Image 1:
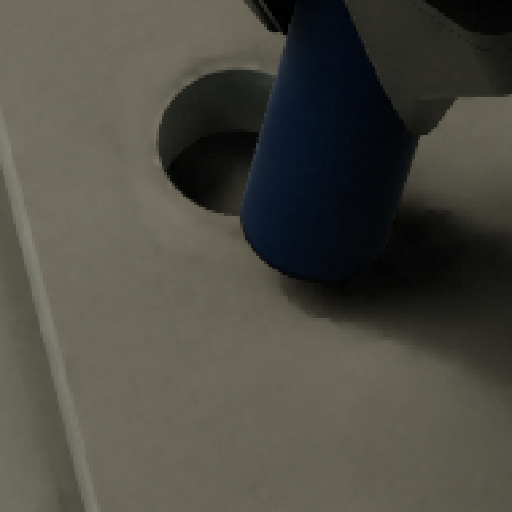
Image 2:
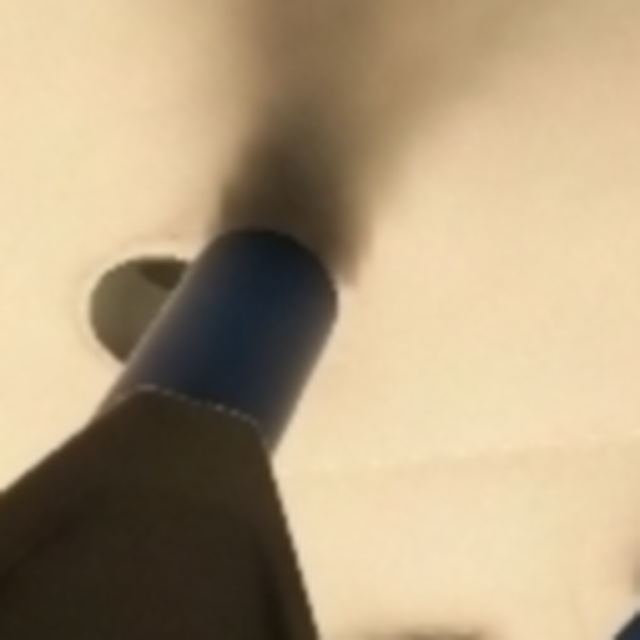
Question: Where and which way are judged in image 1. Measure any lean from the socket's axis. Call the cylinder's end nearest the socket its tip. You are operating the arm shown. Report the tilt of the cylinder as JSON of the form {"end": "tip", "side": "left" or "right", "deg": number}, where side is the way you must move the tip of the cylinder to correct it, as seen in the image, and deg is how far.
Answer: {"end": "tip", "side": "right", "deg": 7}
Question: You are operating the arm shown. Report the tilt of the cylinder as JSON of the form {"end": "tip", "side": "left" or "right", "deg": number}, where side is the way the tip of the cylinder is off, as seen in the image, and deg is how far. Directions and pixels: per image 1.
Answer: {"end": "tip", "side": "left", "deg": 7}
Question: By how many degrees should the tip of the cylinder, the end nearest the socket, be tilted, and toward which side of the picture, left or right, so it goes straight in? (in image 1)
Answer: 7° to the right
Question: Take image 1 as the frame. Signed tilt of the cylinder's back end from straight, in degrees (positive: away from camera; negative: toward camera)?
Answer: +9°
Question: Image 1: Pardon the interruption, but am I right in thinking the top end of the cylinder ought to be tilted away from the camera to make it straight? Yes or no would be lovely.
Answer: No
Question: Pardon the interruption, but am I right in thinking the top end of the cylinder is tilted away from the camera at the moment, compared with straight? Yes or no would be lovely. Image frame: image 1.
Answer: Yes
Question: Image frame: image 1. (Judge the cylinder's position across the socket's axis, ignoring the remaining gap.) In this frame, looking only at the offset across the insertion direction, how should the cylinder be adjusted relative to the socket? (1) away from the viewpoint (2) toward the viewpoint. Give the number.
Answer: 1
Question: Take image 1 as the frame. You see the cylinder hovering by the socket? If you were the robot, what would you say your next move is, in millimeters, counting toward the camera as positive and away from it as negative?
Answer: -11 mm
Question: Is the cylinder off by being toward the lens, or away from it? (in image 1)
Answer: Toward the lens, 11 mm.
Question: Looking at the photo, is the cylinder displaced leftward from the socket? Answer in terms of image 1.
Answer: No
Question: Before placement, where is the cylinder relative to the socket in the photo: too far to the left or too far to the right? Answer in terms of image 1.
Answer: It's too far to the right.
